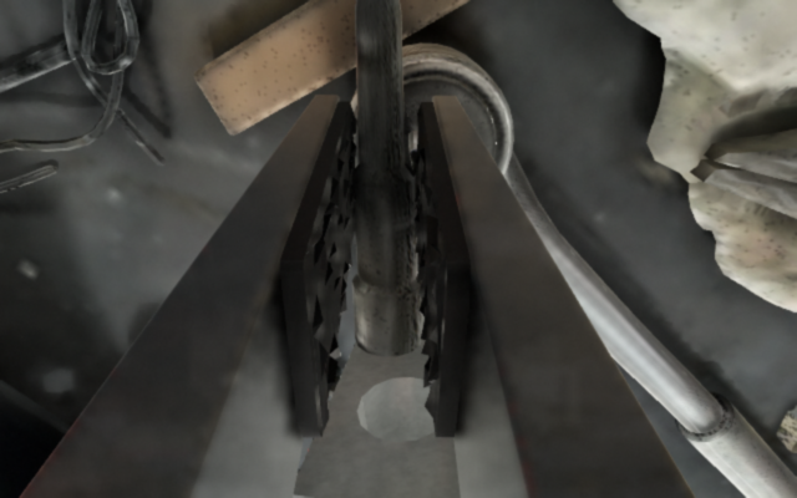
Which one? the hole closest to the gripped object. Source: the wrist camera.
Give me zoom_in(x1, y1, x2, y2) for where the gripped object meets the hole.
zoom_in(190, 98, 590, 498)
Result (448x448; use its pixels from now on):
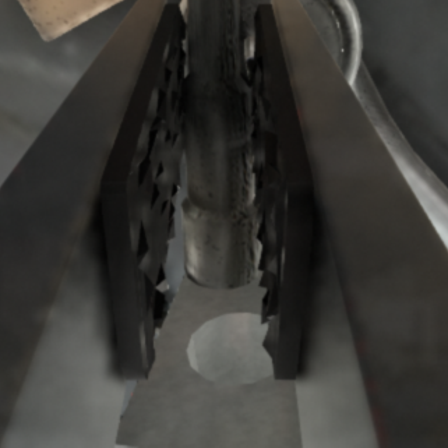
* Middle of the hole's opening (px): (238, 346)
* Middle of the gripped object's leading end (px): (222, 267)
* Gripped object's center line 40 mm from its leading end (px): (215, 50)
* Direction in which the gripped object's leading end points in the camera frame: [0.02, 0.89, 0.46]
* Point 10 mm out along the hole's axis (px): (233, 303)
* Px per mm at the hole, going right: 5.4
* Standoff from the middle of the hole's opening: 14.2 mm
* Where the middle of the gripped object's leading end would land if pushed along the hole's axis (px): (229, 327)
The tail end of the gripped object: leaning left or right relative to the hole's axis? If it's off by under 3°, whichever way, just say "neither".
Right
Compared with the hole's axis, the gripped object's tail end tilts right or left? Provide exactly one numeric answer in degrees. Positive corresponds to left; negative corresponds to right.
-4
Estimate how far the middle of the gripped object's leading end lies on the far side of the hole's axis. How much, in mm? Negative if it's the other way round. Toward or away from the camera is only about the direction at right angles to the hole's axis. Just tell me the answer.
5.2
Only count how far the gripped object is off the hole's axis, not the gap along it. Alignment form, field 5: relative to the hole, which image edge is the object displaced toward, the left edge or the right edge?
Left edge
